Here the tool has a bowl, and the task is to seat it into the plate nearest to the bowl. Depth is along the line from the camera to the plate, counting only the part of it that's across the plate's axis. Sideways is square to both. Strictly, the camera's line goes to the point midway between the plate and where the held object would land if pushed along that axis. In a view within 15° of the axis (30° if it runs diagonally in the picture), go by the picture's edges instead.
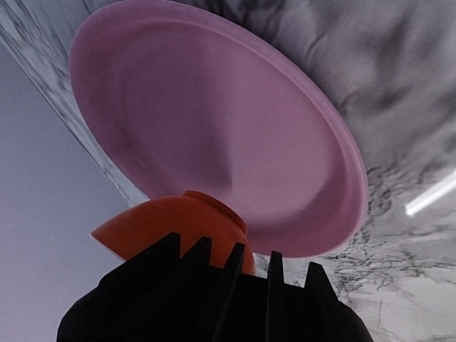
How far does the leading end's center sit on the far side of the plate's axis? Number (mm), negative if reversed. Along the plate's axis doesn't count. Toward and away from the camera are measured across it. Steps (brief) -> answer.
Leading end at (213, 214), plate at (196, 183)
Gap along the axis ≈ 3.6 mm
Pushed straight in, it lands at (215, 211)
Its miss has a component of 12.7 px farther from the camera
Scale that way ≈ 0.56 px/mm
Offset = 12.7 / 0.56 = 22.7 mm
Answer: +22.7
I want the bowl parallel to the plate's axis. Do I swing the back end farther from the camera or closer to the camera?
closer
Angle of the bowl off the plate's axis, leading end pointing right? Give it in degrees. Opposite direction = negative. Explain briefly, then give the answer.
Leading end at (213, 214)
20 mm back along its center line: (200, 236)
If it were straight, that would be at (200, 236)
The difference has a component of 0.6 px left
At about 1.34 px/mm, that's 0.6 / 1.34 = 0.4 mm
Its back end leans asin(0.4 / 20) = 1° that way, so its leading end points right
Answer: +1
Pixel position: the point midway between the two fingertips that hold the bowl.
(253, 292)
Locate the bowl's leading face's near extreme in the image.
(224, 203)
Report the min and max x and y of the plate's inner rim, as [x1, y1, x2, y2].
[72, 14, 359, 257]
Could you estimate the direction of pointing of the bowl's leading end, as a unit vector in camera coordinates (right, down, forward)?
[0.47, -0.71, 0.53]
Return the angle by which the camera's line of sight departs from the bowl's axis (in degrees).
71 deg
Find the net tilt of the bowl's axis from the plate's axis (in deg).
3 deg
